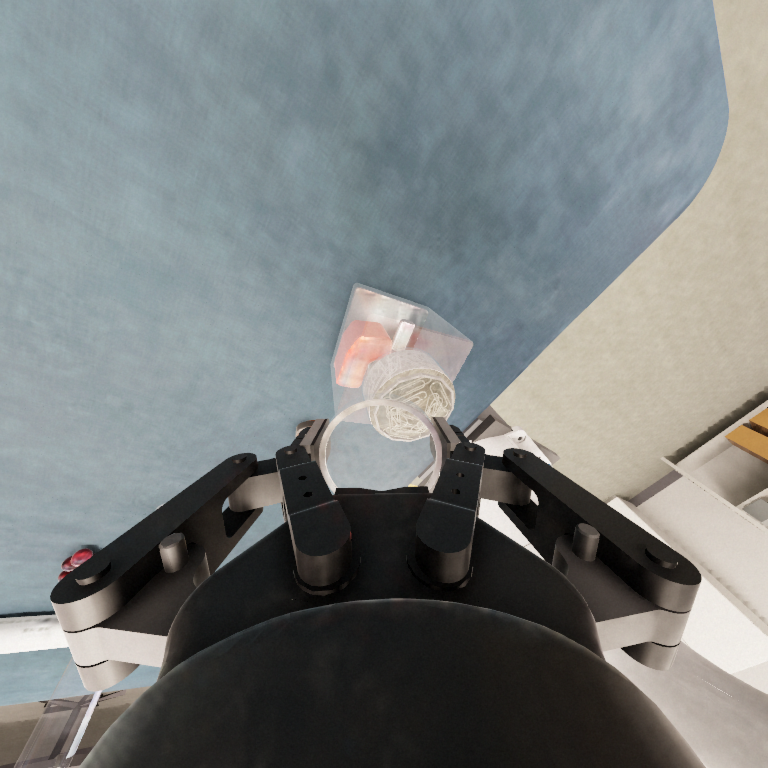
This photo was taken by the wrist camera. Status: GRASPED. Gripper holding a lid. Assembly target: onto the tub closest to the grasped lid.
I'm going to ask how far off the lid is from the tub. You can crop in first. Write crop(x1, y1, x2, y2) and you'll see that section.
crop(230, 260, 540, 570)
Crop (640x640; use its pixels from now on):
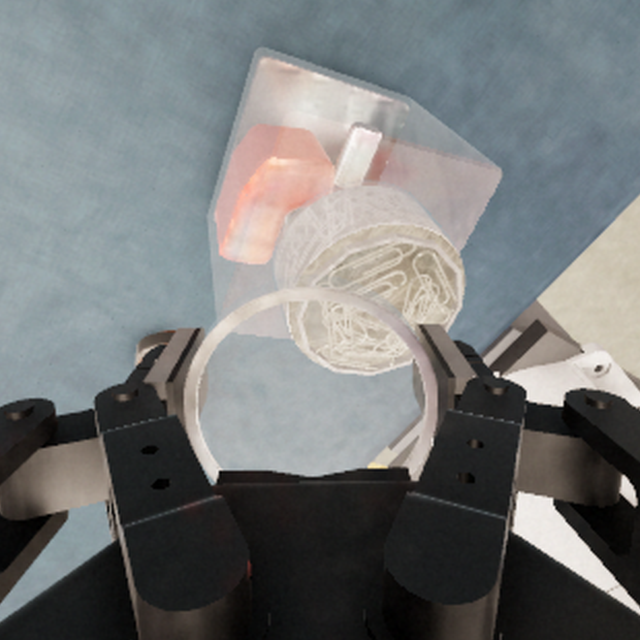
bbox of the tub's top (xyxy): [298, 238, 462, 374]
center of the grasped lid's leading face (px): (311, 387)
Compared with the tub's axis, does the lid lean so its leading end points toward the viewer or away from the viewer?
away
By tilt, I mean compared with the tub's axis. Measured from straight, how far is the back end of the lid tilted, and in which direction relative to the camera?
23°, toward the camera
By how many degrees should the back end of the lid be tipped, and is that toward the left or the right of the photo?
4°, toward the right.
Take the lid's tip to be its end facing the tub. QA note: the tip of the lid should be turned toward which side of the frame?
Left
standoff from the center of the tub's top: 26.8 mm
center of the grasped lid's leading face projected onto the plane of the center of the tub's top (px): (292, 322)
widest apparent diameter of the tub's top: 173 px
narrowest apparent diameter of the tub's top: 126 px
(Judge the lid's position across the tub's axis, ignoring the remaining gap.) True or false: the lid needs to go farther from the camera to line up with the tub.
True
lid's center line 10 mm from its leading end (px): (311, 406)
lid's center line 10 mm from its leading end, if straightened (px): (319, 417)
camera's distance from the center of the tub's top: 16.8 cm
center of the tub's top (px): (382, 312)
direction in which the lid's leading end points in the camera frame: [-0.02, -0.22, 0.98]
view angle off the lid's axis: 27°
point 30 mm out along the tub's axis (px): (418, 382)
